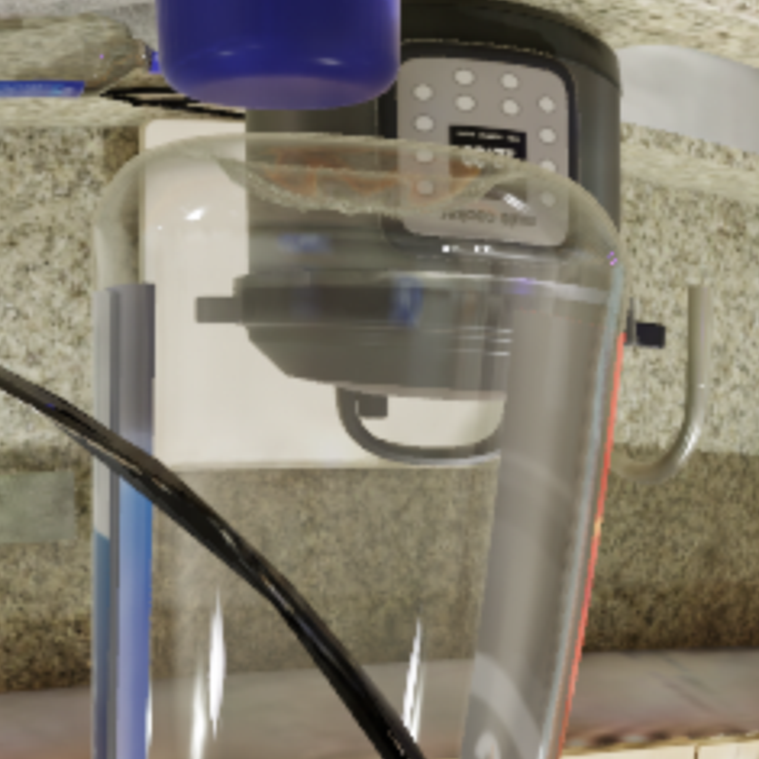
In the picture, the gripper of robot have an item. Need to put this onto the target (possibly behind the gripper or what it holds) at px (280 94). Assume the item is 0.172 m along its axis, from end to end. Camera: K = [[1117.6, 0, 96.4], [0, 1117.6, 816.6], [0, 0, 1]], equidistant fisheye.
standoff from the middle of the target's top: 0.0093 m
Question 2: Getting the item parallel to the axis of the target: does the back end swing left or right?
right
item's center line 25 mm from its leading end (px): (348, 351)
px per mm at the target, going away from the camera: 1.6
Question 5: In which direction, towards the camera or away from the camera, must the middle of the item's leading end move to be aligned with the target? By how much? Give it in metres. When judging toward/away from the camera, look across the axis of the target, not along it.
0.0073 m away
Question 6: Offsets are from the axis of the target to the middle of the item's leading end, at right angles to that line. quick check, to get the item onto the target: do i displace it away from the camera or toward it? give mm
away from the camera, 7.3 mm
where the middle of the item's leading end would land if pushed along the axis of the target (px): (354, 84)
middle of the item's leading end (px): (356, 155)
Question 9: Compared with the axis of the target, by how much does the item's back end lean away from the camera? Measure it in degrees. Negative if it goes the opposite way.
4
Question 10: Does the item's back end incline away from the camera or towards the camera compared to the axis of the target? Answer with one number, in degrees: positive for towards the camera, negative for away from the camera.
-4
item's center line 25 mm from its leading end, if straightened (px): (357, 352)
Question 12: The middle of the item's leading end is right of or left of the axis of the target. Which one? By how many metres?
0.0092 m right
